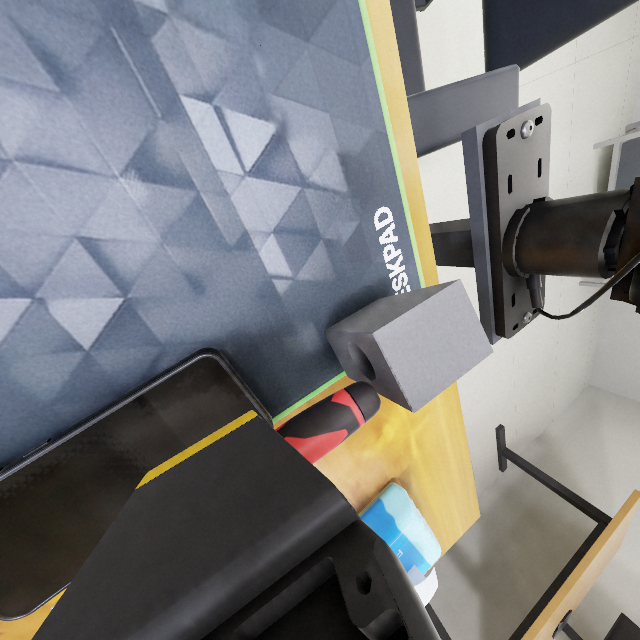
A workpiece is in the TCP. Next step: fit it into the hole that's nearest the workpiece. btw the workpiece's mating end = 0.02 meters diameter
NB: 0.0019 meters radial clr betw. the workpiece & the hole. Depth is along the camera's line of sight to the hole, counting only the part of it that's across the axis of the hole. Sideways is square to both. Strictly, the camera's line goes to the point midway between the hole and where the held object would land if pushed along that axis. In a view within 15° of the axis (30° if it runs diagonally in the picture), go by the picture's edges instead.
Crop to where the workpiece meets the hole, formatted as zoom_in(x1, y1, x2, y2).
zoom_in(250, 260, 490, 500)
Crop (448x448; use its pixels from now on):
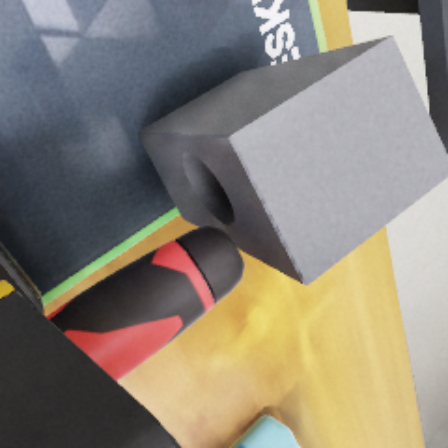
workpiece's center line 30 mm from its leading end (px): (132, 311)
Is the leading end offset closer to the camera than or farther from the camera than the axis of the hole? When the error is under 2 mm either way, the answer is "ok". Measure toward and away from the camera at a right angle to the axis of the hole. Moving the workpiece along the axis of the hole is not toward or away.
closer
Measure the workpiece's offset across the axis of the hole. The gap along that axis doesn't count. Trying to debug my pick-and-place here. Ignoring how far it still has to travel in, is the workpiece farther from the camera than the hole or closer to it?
Closer
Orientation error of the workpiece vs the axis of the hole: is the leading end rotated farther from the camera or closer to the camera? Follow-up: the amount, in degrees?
closer, 0.7 degrees
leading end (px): (233, 244)
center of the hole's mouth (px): (207, 188)
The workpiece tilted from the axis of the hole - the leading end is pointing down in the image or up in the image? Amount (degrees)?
down, 1.3 degrees
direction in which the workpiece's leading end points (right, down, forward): [0.86, -0.46, 0.23]
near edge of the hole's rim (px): (216, 178)
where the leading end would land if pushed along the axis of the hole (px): (249, 233)
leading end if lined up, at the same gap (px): (192, 198)
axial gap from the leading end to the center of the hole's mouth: 5 mm
